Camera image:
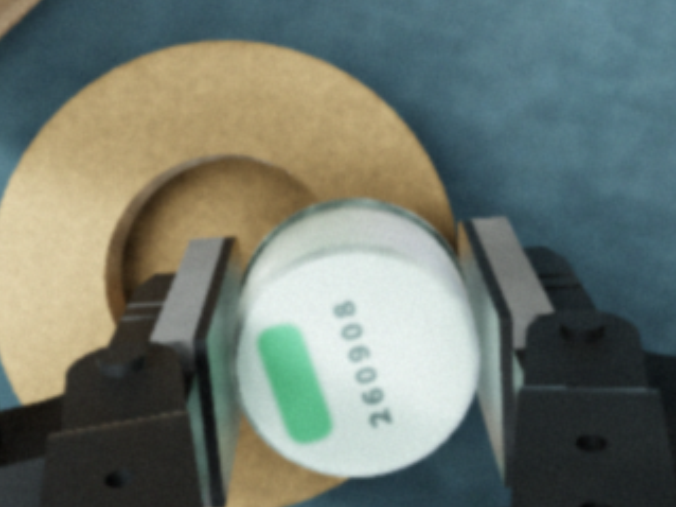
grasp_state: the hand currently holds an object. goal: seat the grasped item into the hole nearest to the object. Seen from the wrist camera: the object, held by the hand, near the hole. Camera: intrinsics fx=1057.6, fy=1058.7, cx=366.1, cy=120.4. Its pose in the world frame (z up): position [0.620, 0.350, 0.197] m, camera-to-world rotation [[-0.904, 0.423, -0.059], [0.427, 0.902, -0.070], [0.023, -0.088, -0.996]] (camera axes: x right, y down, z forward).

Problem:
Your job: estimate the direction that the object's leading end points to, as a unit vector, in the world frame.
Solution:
[-0.12, -0.27, -0.96]

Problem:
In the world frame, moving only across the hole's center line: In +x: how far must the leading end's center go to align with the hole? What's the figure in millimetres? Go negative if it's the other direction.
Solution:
15.9

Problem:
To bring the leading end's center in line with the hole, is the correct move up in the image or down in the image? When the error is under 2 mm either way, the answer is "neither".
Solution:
Up

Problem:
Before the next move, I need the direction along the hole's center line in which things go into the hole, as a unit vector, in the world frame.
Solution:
[0.00, 0.00, -1.00]

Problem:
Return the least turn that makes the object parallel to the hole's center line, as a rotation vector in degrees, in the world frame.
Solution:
[15, -7, 0]

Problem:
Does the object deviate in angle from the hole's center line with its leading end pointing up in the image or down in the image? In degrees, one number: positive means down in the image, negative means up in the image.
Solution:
-17.0

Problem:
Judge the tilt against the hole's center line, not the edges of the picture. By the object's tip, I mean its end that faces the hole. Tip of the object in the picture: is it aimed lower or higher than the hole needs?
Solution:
higher

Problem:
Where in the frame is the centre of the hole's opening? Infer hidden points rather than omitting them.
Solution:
[224, 273]

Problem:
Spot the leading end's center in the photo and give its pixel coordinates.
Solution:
[353, 307]

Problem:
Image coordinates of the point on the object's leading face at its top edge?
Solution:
[354, 196]

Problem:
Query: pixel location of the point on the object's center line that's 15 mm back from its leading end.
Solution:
[355, 350]

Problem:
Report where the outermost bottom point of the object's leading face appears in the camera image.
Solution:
[353, 413]

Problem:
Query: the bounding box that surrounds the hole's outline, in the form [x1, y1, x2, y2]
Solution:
[105, 155, 343, 394]

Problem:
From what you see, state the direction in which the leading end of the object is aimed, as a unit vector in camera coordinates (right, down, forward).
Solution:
[-0.02, -0.21, 0.98]

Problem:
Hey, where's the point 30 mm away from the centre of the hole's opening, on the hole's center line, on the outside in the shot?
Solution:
[198, 287]

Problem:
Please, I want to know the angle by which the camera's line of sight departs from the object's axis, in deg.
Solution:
22.0

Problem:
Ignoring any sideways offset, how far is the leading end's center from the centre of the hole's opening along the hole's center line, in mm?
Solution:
Hard to tell from nearly end-on: roughly 4 to 21 mm. A look from the side would help.

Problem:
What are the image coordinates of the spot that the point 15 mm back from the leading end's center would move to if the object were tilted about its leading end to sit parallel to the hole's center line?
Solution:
[354, 317]

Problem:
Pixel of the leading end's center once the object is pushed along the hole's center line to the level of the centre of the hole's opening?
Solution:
[353, 303]

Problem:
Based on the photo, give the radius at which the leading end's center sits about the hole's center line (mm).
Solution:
20.3
